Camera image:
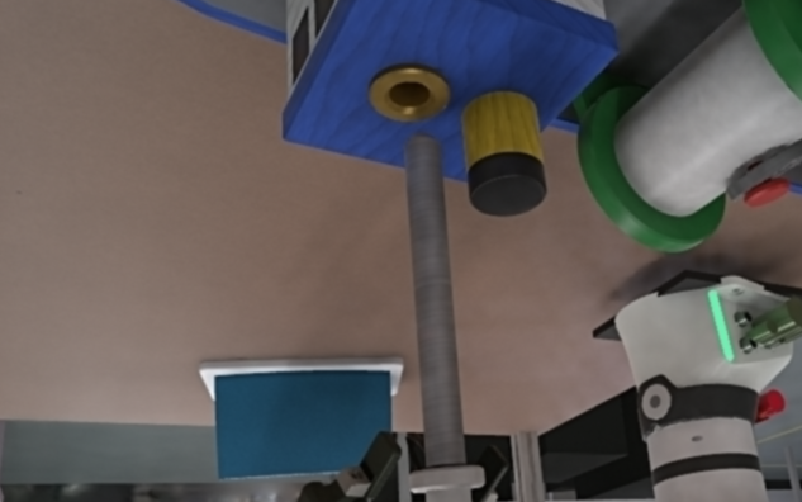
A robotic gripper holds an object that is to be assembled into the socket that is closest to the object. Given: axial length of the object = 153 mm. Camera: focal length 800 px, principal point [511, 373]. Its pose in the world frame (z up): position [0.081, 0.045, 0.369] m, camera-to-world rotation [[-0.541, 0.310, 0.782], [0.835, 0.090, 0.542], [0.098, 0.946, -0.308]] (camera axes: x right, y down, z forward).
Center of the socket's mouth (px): [409, 98]
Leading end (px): [421, 137]
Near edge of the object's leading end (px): [421, 129]
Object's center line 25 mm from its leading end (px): [429, 247]
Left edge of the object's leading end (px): [404, 138]
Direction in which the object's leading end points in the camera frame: [-0.09, -0.98, 0.18]
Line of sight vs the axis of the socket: 53°
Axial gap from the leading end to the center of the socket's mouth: 4.5 mm

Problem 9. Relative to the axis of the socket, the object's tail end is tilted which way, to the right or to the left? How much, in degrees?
0°

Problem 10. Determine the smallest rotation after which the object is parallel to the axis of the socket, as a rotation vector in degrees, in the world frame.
[4, -7, 0]

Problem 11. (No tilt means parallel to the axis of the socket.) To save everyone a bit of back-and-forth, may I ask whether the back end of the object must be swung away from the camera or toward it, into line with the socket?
Toward

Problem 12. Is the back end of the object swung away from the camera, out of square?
Yes

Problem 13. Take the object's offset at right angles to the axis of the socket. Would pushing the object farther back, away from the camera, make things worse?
Yes

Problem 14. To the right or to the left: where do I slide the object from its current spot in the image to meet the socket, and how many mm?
To the left, 1.9 mm

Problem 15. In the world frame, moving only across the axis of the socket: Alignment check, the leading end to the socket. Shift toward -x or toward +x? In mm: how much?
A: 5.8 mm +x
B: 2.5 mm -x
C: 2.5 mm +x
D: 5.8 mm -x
D

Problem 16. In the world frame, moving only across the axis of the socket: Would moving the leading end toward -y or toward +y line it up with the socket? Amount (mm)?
5.3 mm -y

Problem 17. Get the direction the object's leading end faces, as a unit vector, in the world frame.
[-0.11, -0.06, -0.99]
